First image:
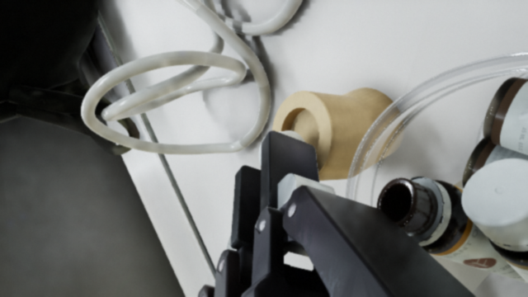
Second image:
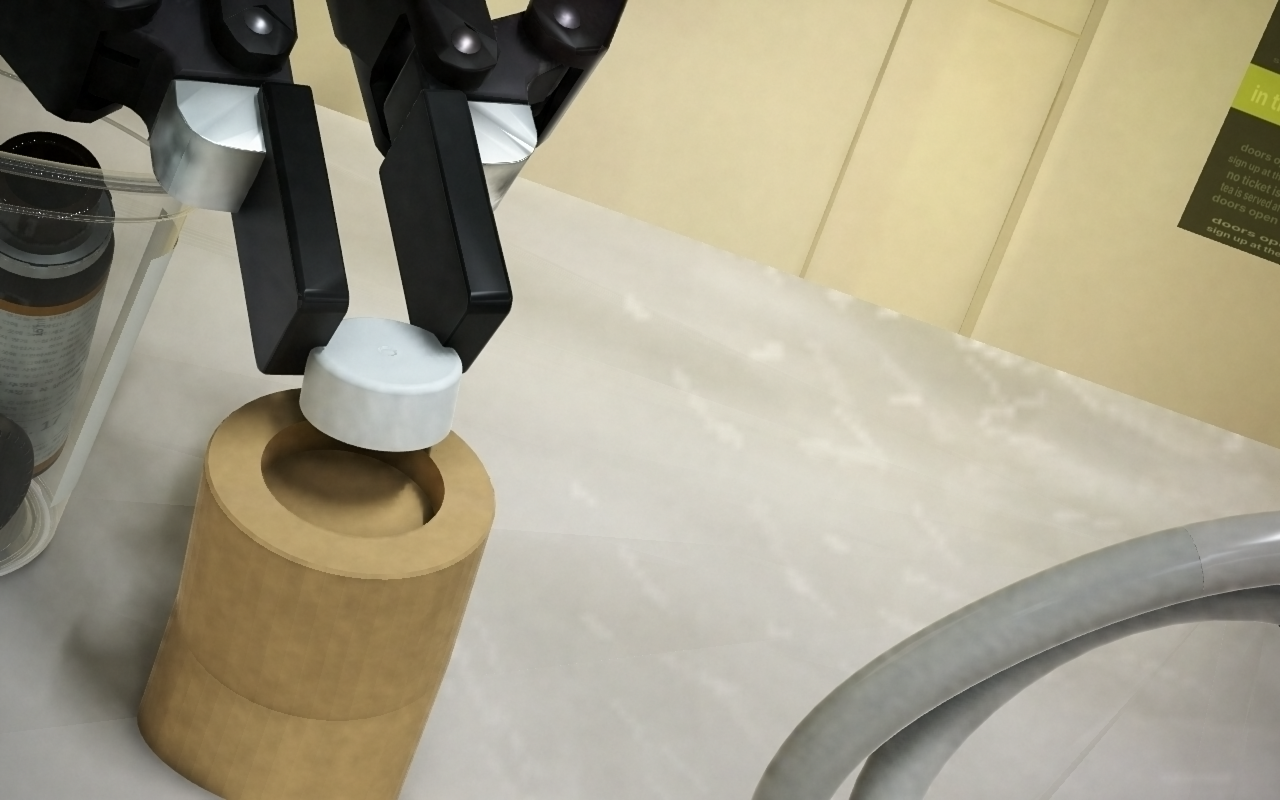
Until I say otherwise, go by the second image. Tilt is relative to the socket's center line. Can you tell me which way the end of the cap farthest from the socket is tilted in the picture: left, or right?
Left
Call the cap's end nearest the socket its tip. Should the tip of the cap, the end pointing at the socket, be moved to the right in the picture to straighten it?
No
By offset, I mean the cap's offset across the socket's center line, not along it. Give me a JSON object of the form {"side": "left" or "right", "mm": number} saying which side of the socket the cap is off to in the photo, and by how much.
{"side": "right", "mm": 1}
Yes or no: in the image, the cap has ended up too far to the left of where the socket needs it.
No
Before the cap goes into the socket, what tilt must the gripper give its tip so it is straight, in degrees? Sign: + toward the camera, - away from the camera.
-8°
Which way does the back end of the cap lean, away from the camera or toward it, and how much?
Away from the camera, 8 degrees.
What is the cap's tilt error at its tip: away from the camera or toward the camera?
The tip is off by 8° toward the camera.
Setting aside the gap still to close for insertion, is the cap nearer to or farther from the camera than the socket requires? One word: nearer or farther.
farther
